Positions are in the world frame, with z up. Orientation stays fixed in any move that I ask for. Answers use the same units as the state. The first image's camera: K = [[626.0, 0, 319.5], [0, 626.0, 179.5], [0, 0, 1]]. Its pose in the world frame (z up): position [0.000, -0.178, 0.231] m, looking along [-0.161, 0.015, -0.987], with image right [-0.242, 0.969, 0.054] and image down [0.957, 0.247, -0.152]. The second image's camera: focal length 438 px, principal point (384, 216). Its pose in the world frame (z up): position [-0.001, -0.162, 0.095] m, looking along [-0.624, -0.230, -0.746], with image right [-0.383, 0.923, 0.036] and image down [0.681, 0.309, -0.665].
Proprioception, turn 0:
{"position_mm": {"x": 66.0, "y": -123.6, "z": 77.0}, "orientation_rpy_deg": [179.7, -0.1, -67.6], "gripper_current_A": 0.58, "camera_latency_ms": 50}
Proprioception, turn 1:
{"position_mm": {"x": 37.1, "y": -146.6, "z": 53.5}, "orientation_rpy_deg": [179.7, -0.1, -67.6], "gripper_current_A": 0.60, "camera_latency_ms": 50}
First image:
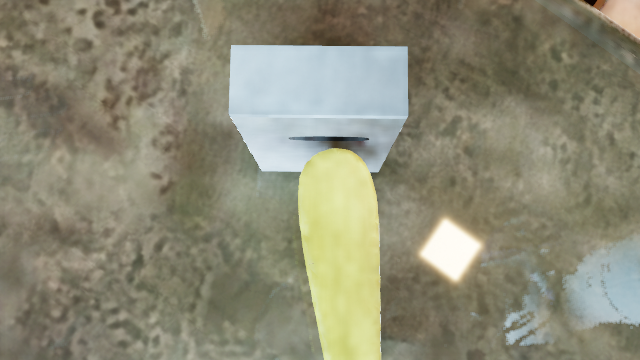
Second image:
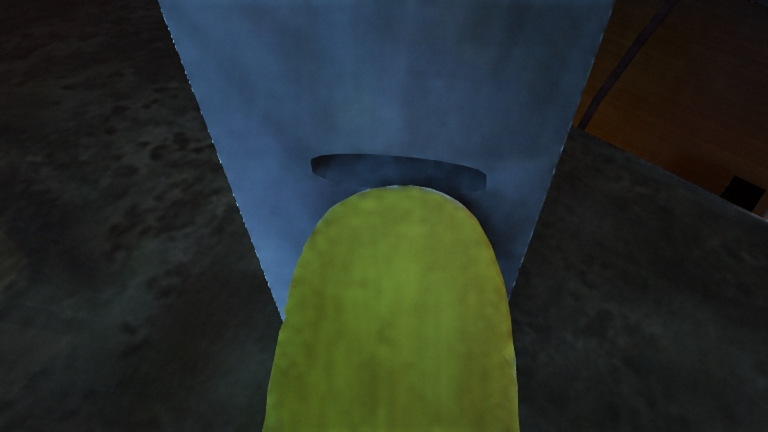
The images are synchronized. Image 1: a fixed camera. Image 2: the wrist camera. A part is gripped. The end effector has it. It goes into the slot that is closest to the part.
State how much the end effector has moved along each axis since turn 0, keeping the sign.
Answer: {"x": -28.9, "y": -23.0, "z": -23.5}
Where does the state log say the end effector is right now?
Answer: {"x": 37.1, "y": -146.6, "z": 53.5}
